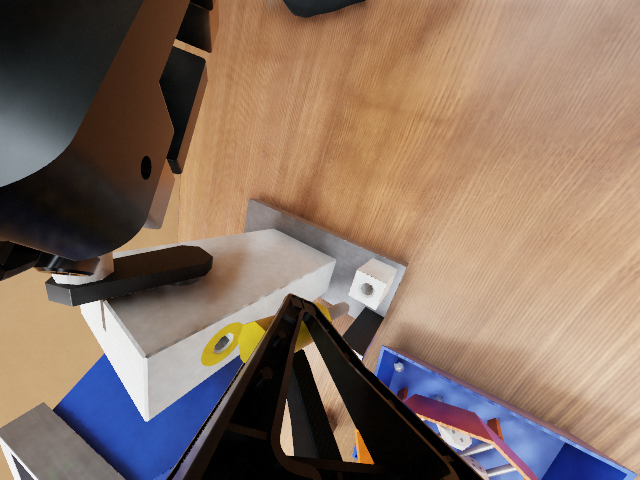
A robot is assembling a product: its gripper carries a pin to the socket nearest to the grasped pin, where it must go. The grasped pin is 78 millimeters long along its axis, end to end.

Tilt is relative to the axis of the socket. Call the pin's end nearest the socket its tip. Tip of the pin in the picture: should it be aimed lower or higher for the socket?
higher
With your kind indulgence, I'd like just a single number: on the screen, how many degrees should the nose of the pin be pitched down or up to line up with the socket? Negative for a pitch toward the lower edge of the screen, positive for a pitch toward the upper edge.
+14°
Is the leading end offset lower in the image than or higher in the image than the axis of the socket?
lower
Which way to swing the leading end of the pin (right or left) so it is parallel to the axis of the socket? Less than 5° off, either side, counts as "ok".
ok
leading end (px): [346, 306]
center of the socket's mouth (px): [366, 289]
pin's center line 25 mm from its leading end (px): [328, 314]
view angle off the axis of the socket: 29°
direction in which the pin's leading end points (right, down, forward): [0.53, 0.10, 0.84]
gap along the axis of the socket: 28.2 mm
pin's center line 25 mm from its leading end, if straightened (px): [328, 325]
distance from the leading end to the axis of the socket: 4.1 mm
